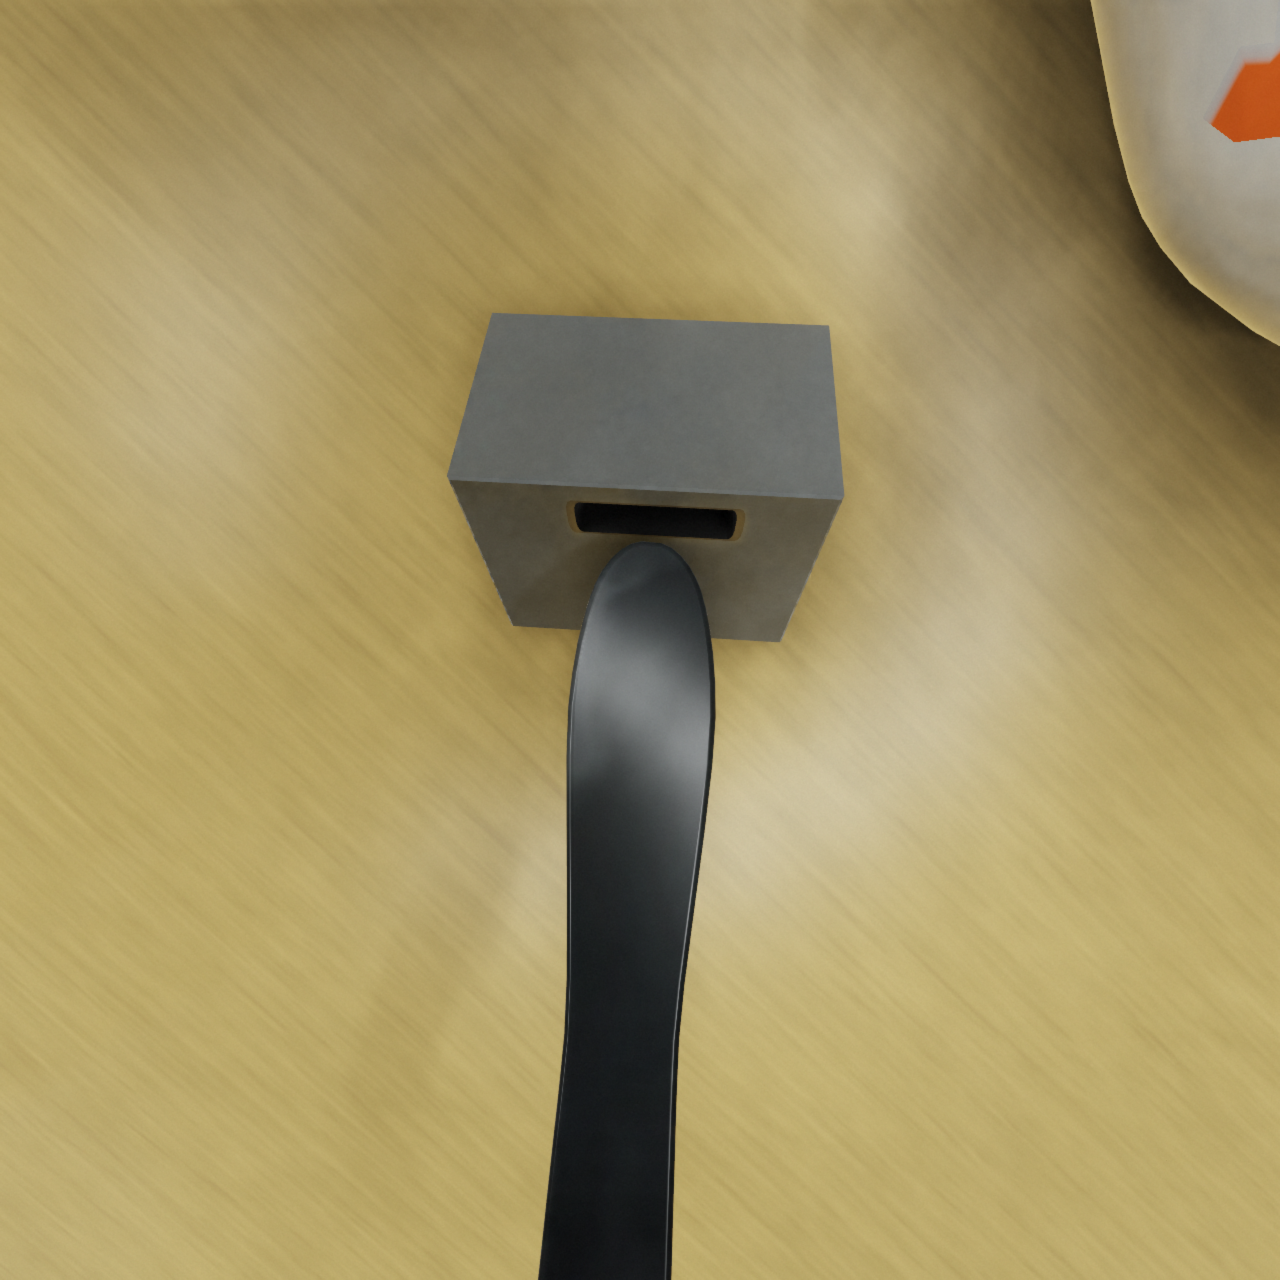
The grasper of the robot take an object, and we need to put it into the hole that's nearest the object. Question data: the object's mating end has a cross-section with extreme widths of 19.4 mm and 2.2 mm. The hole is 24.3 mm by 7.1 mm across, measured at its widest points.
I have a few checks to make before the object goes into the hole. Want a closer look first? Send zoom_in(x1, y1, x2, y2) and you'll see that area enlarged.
zoom_in(310, 250, 1070, 1010)
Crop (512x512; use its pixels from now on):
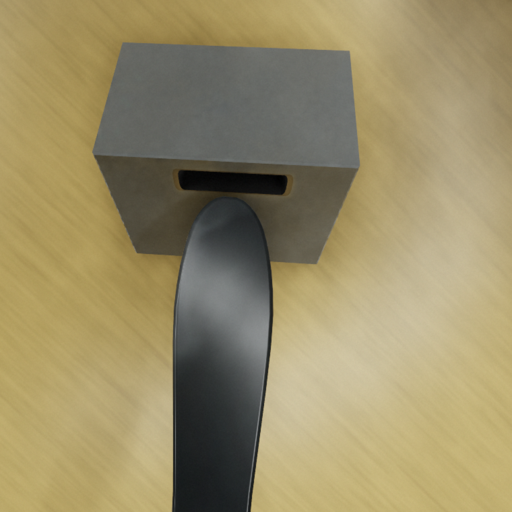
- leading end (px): (229, 197)
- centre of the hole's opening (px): (232, 182)
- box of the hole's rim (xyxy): [176, 169, 288, 195]
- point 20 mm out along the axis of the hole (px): (225, 262)
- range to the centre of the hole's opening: 9.4 cm
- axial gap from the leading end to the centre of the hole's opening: 4 mm
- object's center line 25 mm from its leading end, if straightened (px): (220, 305)
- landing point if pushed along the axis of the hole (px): (231, 181)
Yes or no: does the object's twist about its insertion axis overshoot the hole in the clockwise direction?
Yes
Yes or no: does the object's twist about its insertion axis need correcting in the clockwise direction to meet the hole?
No
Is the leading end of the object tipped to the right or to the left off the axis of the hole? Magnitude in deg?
left, 1°
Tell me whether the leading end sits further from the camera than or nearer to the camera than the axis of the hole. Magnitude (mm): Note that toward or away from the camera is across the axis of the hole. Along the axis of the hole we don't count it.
0 mm
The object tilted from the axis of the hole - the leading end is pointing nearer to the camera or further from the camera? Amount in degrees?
nearer, 9°
